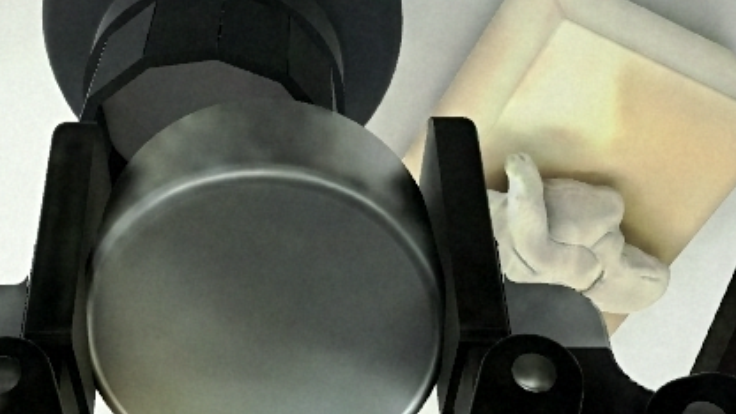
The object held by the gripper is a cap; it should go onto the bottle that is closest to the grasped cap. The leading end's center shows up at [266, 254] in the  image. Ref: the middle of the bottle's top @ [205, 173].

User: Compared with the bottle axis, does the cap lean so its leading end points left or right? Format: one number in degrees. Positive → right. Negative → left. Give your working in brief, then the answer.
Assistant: Leading end at [266, 254]
20 mm back along its center line: [261, 322]
If it were straight, that would be at [264, 339]
The difference has a component of 3.7 px left
At about 7.38 px/mm, that's 3.7 / 7.38 = 0.5 mm
Its back end leans asin(0.5 / 20) = 1° that way, so its leading end points right
Final answer: 1
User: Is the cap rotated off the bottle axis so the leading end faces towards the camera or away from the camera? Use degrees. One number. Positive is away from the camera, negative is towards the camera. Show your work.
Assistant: If it were straight, the cap would be seen about 35° from end-on
It's seen about 27° from end-on
Its back end leans 35 - 27 = 8° towards the camera, so its leading end points away from the camera
Final answer: 8
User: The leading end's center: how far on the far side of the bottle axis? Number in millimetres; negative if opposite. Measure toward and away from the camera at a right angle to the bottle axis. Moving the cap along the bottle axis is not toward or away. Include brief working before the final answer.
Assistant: Leading end at [266, 254], bottle at [205, 173]
Gap along the axis ≈ 15.4 mm
Pushed straight on, it lands at [267, 198]
Its miss has a component of 21.4 px away from the camera
Scale that way ≈ 5.27 px/mm
Offset = 21.4 / 5.27 = 4.1 mm
Final answer: 4.1
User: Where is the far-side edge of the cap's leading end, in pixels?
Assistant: [254, 393]
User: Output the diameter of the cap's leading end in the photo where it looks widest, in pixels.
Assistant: 332 px
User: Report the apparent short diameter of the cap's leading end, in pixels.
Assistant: 294 px
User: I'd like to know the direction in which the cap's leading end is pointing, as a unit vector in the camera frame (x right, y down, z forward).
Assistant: [0.04, -0.41, 0.91]
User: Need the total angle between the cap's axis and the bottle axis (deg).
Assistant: 8°
